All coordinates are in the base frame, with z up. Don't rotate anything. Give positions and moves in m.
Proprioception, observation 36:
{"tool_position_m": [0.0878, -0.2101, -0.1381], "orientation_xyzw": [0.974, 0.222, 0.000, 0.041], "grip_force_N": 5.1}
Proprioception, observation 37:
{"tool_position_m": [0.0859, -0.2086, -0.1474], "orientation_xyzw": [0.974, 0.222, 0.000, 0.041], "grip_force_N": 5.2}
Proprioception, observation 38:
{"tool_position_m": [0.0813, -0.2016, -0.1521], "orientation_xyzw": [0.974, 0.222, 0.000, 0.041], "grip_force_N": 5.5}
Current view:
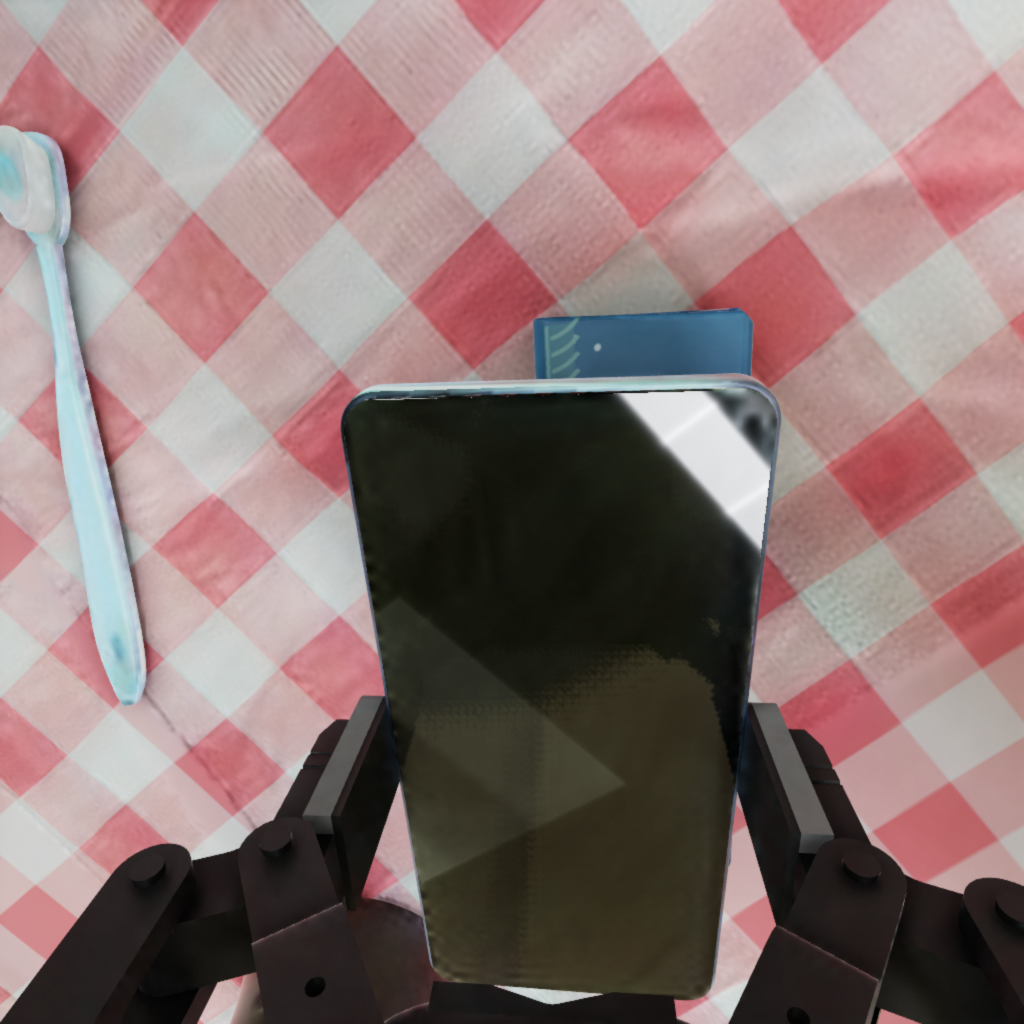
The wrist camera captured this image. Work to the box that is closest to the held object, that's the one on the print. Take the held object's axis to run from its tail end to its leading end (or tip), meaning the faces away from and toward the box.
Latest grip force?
5.5 N
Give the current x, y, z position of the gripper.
[0.0813, -0.2016, -0.1521]
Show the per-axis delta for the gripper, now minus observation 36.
[-0.0065, 0.0085, -0.0140]
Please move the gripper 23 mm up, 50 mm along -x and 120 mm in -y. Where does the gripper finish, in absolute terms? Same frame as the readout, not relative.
[0.0313, -0.3216, -0.1291]
